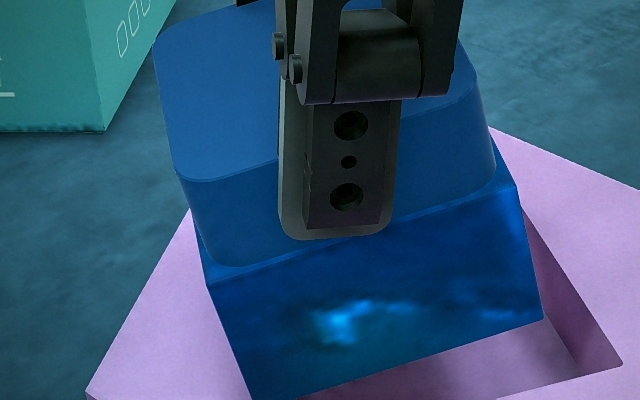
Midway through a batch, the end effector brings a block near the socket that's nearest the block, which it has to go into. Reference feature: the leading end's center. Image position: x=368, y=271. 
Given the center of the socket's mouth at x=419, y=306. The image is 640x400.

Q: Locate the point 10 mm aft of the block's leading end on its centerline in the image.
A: x=359, y=239
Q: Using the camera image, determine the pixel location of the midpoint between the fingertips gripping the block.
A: x=305, y=124
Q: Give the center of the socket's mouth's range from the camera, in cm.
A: 34.8 cm
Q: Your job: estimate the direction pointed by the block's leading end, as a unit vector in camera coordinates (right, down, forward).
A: [0.24, 0.75, 0.61]
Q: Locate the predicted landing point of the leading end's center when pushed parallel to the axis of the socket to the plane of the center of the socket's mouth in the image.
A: x=371, y=296
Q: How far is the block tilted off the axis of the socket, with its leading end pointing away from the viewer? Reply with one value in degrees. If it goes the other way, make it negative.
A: 3.4
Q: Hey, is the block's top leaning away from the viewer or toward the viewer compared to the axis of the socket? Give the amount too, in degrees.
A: 3.4° toward
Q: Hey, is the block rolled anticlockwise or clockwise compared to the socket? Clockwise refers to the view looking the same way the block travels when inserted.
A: Clockwise
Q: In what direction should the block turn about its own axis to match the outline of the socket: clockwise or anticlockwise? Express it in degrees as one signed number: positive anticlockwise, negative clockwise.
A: 3.9
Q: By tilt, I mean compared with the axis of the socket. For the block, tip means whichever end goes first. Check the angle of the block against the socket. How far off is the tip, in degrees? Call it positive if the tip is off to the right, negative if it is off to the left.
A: +8.2°
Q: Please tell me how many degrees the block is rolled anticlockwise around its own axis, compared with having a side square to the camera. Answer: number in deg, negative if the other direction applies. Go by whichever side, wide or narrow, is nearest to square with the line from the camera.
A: 1.2
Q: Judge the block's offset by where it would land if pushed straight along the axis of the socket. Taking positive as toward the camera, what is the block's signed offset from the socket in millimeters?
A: -5.2 mm
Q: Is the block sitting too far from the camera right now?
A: Yes
